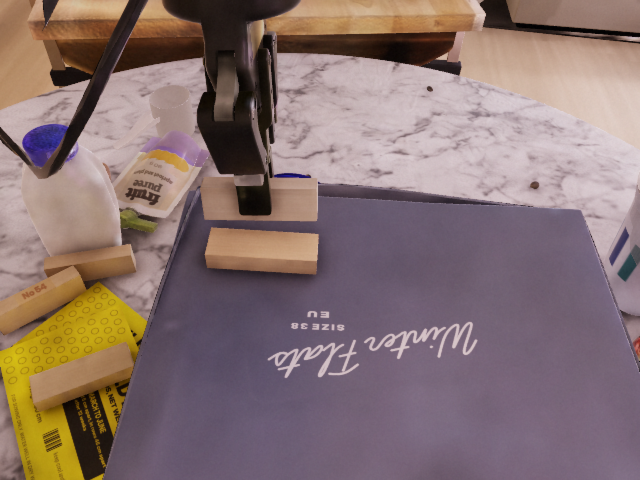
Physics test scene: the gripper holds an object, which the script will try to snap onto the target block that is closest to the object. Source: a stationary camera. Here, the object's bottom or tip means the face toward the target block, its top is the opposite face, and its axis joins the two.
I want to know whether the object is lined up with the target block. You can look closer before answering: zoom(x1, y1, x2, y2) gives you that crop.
zoom(140, 110, 350, 320)
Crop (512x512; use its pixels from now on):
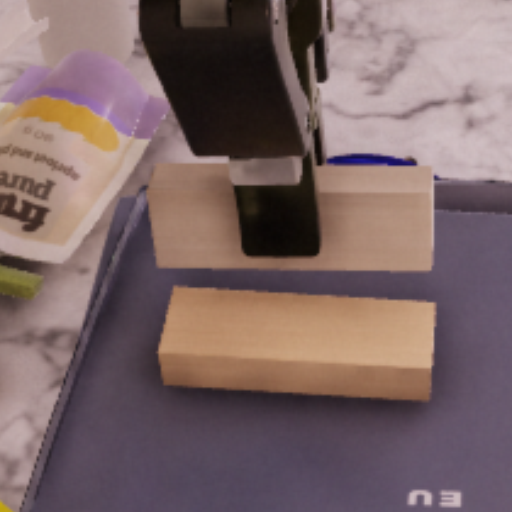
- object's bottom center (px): (296, 255)
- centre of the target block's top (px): (299, 326)
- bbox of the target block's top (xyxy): [155, 284, 436, 370]
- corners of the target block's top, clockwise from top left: (172, 284), (436, 300), (431, 370), (155, 353)
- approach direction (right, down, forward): [-0.04, 0.67, 0.74]
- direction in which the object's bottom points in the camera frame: [0.00, 0.80, 0.60]
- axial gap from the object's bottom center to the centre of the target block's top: 15.6 mm
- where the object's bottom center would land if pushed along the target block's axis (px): (298, 293)
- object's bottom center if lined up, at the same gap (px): (297, 288)
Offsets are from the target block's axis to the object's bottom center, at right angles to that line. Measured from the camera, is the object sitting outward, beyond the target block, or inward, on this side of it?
Outward
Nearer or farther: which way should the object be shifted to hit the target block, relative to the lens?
Nearer
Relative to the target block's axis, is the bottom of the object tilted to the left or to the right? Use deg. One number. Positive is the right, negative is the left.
1
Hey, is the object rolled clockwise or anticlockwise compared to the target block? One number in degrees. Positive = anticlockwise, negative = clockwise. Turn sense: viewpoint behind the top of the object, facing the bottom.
1
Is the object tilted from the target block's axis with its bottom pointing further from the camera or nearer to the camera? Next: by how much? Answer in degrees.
nearer, 12°
